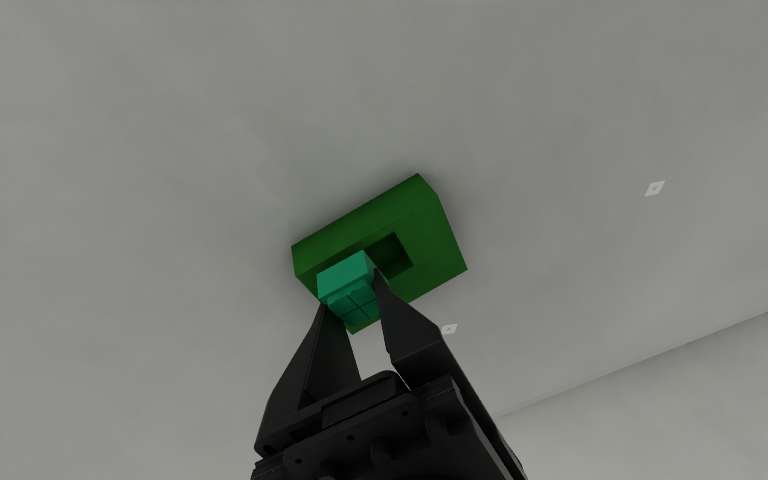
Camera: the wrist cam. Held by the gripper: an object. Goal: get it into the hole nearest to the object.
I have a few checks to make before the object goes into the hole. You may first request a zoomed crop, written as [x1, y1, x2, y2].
[180, 160, 430, 410]
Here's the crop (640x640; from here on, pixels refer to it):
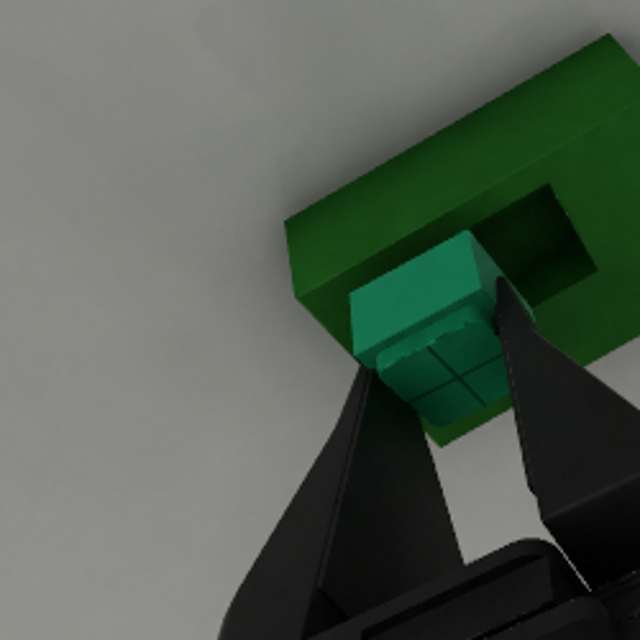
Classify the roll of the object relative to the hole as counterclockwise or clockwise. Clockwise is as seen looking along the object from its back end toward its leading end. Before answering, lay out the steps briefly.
Across its leading end, its midline runs from (387, 330) to (500, 269)
Matched to the hole, that would run from (385, 328) to (502, 272)
So it's rolled about 3° counterclockwise
Answer: counterclockwise
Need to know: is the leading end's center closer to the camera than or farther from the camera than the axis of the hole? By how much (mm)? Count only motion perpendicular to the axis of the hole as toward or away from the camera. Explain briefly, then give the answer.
Leading end at (443, 300), hole at (515, 262)
Gap along the axis ≈ 11.1 mm
Pushed straight in, it lands at (433, 271)
Its miss has a component of 22.4 px closer to the camera
Scale that way ≈ 2.96 px/mm
Offset = 22.4 / 2.96 = 7.6 mm
Answer: closer, 7.6 mm
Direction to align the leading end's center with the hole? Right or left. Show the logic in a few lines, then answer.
Leading end at (443, 300), hole at (515, 262)
Gap along the axis ≈ 11.1 mm
Pushed straight in, it lands at (433, 271)
Its miss has a component of 79.6 px left
Scale that way ≈ 3.97 px/mm
Offset = 79.6 / 3.97 = 20.1 mm
Answer: right
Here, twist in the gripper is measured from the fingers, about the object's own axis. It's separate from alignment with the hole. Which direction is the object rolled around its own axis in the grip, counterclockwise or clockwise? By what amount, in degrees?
counterclockwise, 1°
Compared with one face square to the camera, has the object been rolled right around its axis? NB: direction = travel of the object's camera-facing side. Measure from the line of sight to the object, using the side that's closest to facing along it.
no
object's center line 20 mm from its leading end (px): (455, 363)
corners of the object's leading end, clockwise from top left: (349, 293), (467, 228), (531, 307), (421, 364)
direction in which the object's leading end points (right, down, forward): [-0.20, -0.61, 0.76]
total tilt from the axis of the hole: 6°
